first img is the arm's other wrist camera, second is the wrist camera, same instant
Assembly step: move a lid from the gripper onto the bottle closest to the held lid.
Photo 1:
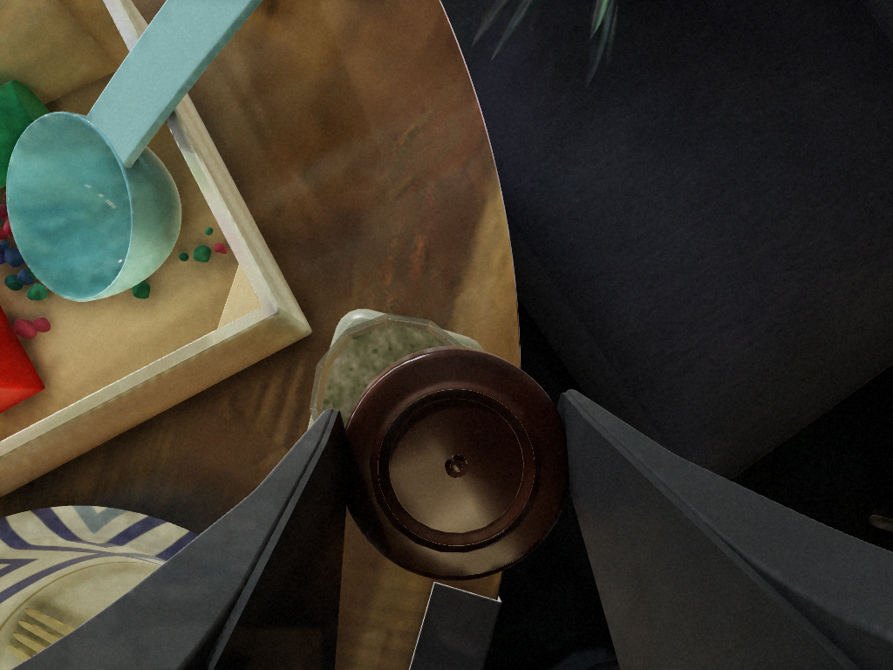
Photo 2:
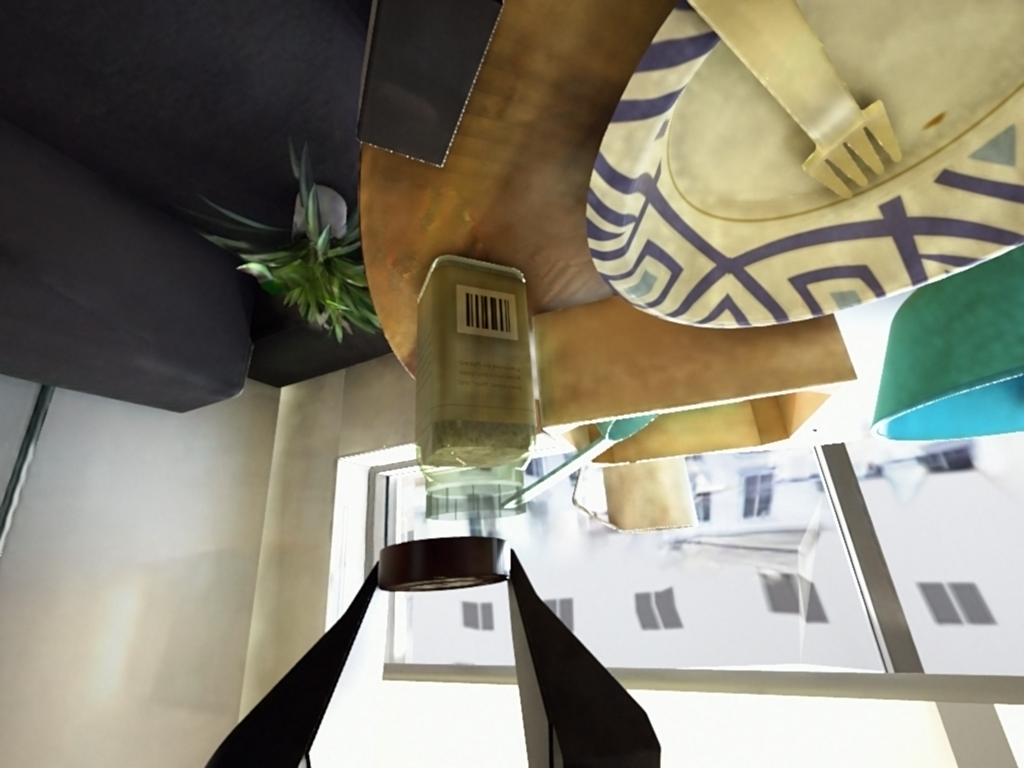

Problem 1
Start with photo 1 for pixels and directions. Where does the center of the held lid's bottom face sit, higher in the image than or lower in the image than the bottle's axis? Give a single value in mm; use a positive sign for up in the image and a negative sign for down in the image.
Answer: -11.2
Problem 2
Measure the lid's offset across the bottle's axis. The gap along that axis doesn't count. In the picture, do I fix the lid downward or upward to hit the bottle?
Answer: Fix it upward in the picture.
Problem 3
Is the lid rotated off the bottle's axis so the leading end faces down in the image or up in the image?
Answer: Up
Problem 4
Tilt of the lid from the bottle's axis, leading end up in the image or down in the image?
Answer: Up
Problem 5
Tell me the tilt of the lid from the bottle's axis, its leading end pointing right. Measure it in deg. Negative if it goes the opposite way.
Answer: 0
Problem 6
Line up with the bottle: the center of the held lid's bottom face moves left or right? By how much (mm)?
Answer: 11.9 mm left
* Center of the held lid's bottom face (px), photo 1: (452, 453)
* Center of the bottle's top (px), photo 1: (396, 398)
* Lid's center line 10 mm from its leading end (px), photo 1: (455, 464)
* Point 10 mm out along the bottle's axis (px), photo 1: (395, 399)
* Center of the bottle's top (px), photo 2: (476, 515)
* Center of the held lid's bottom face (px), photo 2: (445, 547)
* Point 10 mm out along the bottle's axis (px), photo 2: (477, 542)
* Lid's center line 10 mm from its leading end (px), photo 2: (446, 578)
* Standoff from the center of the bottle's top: 11.5 mm
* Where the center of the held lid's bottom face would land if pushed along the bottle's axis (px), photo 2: (445, 514)
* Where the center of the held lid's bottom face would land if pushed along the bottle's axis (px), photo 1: (448, 449)
